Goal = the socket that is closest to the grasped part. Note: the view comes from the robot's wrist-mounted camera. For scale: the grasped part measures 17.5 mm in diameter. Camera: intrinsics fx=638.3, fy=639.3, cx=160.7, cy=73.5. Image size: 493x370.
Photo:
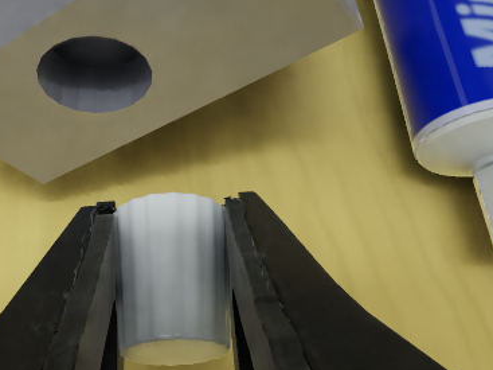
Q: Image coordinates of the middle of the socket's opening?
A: (94, 77)

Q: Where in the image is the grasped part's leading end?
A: (169, 216)

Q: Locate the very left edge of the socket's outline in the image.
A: (36, 76)

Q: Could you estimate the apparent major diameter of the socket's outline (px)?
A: 115

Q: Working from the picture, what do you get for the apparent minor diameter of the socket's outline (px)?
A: 76

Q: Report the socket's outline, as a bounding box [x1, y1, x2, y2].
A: [37, 36, 152, 112]

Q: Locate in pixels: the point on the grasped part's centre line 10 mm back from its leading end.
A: (171, 283)

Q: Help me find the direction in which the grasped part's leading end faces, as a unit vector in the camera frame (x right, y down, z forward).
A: [-0.03, -0.80, 0.60]

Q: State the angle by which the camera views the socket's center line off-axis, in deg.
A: 48

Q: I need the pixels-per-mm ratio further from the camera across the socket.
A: 3.7

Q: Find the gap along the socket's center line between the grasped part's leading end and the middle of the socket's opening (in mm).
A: 28.9

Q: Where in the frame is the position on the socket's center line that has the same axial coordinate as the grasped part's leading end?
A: (85, 221)

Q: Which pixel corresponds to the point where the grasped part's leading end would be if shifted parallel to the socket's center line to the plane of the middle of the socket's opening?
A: (164, 72)

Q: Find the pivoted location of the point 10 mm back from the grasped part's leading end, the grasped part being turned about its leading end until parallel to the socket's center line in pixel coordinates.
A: (171, 280)

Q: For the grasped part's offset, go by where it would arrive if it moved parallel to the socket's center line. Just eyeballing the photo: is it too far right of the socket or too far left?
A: It's too far right.

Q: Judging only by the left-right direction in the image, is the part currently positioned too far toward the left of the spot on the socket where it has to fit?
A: No

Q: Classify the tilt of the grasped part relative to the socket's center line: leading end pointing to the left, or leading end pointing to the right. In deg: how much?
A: 1° left

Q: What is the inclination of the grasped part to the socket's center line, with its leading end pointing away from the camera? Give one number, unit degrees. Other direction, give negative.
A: -5

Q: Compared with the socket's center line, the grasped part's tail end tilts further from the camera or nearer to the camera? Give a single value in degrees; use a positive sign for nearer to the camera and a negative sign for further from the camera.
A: -5

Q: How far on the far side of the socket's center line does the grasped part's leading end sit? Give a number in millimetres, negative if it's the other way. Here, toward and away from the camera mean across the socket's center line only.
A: -1.5

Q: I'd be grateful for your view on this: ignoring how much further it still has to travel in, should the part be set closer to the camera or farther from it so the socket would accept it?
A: farther

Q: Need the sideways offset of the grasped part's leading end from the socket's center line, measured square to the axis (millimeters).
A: 12.5
